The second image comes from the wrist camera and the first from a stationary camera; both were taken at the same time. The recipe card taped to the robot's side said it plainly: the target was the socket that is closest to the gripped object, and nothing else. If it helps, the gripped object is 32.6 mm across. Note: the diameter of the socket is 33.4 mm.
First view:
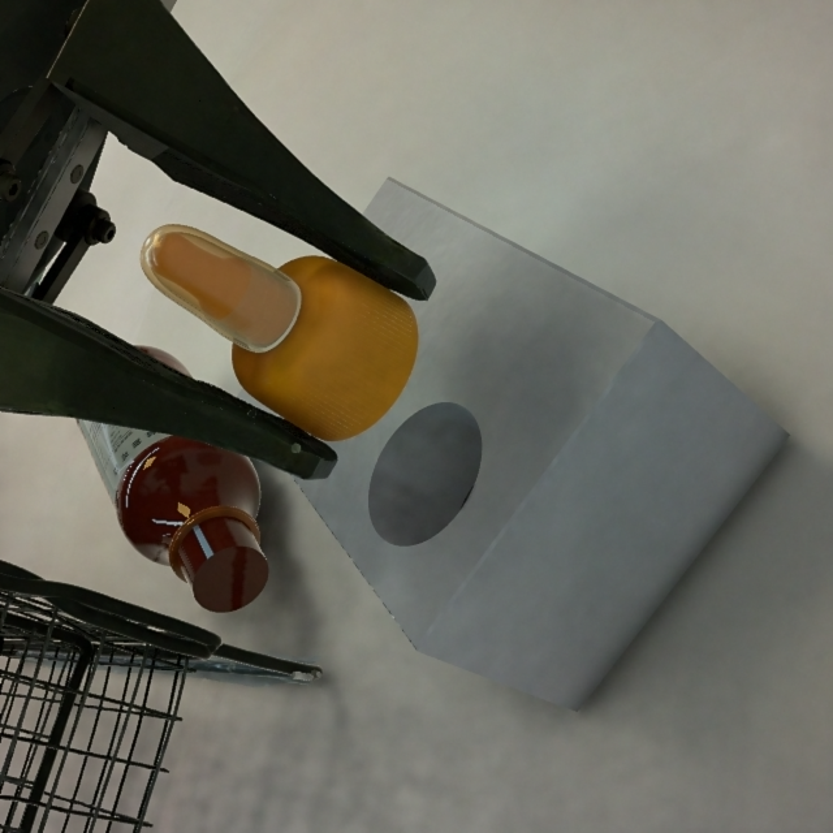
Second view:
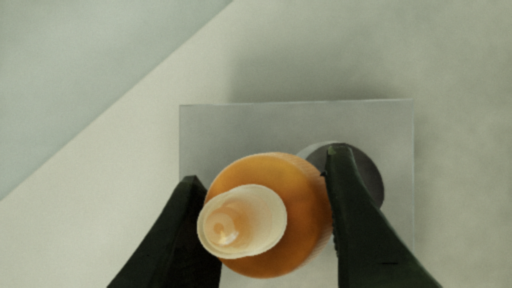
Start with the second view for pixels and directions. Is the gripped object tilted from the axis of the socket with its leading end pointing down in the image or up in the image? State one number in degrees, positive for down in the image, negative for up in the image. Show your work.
Leading end at (276,211)
30 mm back along its center line: (244,215)
If it were straight, that would be at (246,227)
The difference has a component of 12.0 px up in the image
At about 4.58 px/mm, that's 12.0 / 4.58 = 2.6 mm
Its back end leans asin(2.6 / 30) = 5° that way, so its leading end points down in the image
=> 5
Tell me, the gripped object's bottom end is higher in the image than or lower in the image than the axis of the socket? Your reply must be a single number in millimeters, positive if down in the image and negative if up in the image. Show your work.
Leading end at (276,211), socket at (330,193)
Gap along the axis ≈ 27.2 mm
Pushed straight in, it lands at (294,202)
Its miss has a component of 9.8 px down in the image
Scale that way ≈ 3.09 px/mm
Offset = 9.8 / 3.09 = 3.2 mm
=> 3.2
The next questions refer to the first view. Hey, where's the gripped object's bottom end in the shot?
(357,366)
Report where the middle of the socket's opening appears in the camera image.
(422,472)
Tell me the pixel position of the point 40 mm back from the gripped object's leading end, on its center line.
(198,269)
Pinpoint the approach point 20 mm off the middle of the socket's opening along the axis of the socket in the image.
(355,435)
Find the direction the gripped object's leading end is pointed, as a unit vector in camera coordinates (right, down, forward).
[0.64, 0.38, 0.67]
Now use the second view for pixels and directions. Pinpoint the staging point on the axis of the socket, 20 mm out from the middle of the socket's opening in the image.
(322,198)
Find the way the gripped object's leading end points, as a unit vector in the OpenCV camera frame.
[0.27, 0.10, 0.96]
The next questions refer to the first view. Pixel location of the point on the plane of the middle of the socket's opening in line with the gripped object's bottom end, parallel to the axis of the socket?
(447,421)
